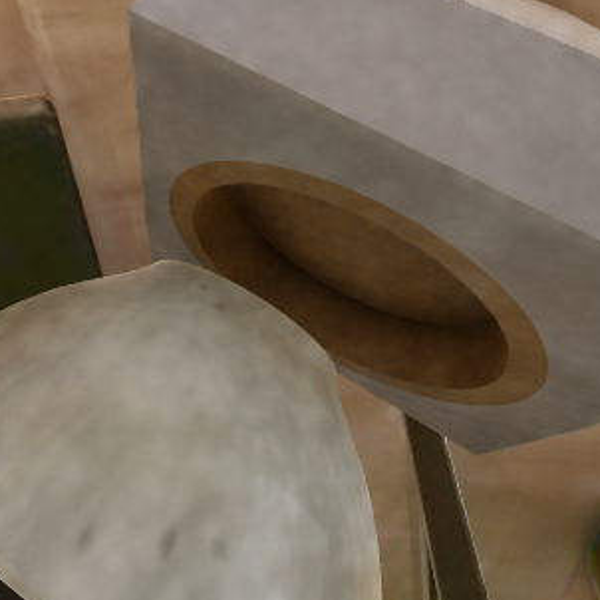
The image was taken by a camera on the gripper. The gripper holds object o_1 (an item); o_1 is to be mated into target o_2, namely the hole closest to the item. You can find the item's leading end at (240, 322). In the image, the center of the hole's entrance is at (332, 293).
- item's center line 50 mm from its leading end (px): (118, 536)
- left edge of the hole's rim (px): (192, 213)
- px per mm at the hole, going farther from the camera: 1.5
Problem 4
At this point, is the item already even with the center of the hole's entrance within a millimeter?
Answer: no
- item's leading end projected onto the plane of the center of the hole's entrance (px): (283, 245)
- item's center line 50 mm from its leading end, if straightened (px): (118, 537)
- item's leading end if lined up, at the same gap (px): (294, 370)
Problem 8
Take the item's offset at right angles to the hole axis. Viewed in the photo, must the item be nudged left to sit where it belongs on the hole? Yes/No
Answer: No
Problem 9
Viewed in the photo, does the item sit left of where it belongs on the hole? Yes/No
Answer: Yes
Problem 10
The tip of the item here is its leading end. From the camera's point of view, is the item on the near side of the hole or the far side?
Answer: The near side.
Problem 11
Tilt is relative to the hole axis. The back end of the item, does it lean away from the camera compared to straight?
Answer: Yes
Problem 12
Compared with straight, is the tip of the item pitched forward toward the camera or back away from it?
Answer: The tip is pitched forward toward the camera.
